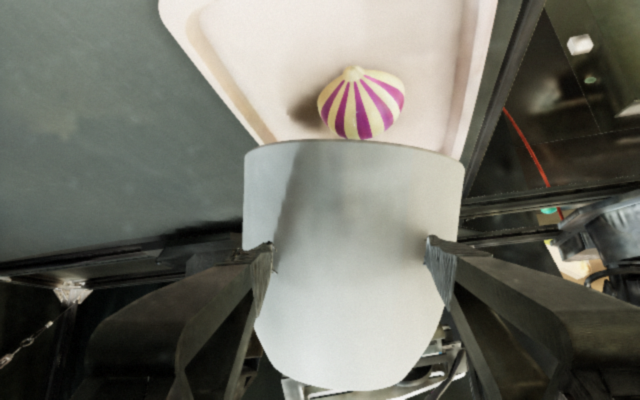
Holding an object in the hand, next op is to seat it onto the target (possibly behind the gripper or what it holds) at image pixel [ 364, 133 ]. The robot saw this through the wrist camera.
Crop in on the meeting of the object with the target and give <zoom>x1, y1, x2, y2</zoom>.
<zoom>220, 30, 550, 360</zoom>
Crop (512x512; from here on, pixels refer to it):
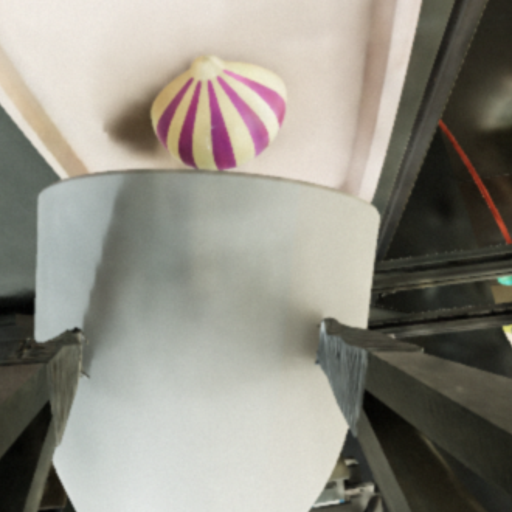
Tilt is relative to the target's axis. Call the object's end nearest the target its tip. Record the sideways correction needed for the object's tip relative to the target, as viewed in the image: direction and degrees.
Left, 10°
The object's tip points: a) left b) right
b
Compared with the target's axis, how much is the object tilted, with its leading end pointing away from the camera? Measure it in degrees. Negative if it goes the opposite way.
-15
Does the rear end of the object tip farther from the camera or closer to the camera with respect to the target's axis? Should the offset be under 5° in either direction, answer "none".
farther
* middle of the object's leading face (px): (204, 213)
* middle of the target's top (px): (224, 160)
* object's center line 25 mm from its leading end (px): (199, 277)
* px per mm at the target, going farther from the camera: 1.4
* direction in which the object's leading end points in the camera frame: [0.08, -0.99, 0.12]
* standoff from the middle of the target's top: 23 mm
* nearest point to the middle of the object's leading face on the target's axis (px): (231, 211)
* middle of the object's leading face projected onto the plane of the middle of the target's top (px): (198, 162)
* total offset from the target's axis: 11 mm
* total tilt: 18°
